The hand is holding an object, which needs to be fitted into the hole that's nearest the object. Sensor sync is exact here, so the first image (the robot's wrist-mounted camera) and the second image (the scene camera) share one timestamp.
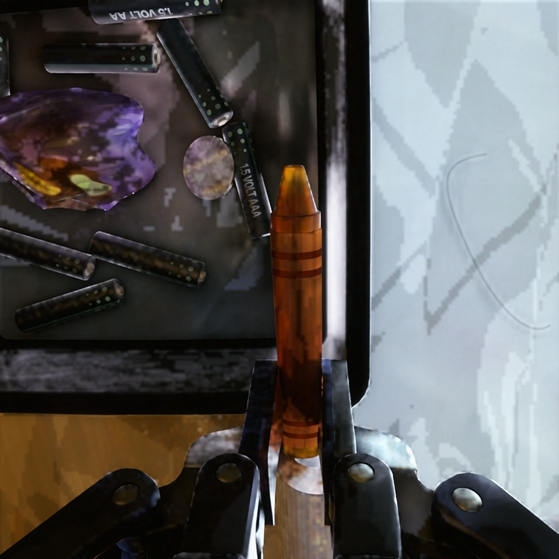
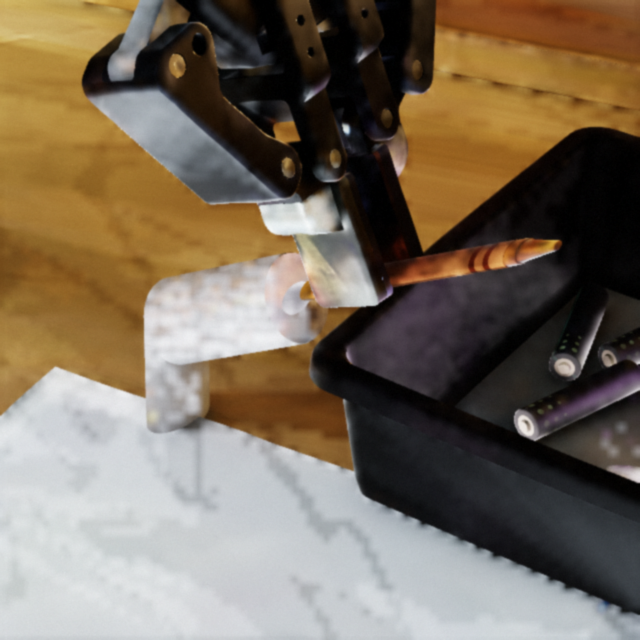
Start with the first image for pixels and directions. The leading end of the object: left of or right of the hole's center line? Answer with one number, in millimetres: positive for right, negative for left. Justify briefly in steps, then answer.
Leading end at [302, 452], hole at [317, 456]
Gap along the axis ≈ 2.0 mm
Pushed straight in, it lands at [302, 457]
Its miss has a component of 14.6 px left
Scale that way ≈ 3.36 px/mm
Offset = 14.6 / 3.36 = 4.3 mm
So: -4.3

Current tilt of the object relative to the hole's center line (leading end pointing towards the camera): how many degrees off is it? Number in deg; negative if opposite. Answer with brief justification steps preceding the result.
If it were straight, the object would be seen about 40° from end-on
It's seen about 40° from end-on
Its back end leans 40 - 40 = 0°
So: 0

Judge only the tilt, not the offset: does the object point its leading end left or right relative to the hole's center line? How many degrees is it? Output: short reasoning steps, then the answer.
Leading end at [302, 452]
50 mm back along its center line: [298, 316]
If it were straight, that would be at [298, 317]
The difference has a component of 0.4 px right
At about 4.05 px/mm, that's 0.4 / 4.05 = 0.1 mm
Its back end leans asin(0.1 / 50) = 0° that way
So: 0 degrees
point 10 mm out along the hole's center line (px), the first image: [316, 433]
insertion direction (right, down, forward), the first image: [0.04, 0.84, 0.54]
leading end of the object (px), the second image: [310, 289]
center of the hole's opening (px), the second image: [296, 298]
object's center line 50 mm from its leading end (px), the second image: [444, 265]
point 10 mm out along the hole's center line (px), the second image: [322, 293]
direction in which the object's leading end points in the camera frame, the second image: [-0.72, 0.12, 0.68]
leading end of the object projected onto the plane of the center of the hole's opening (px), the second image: [305, 289]

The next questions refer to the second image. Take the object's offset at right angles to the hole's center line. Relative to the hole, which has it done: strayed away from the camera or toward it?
away

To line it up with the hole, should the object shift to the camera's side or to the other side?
the camera's side

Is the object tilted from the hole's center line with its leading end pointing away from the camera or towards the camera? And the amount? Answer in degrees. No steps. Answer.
0 degrees
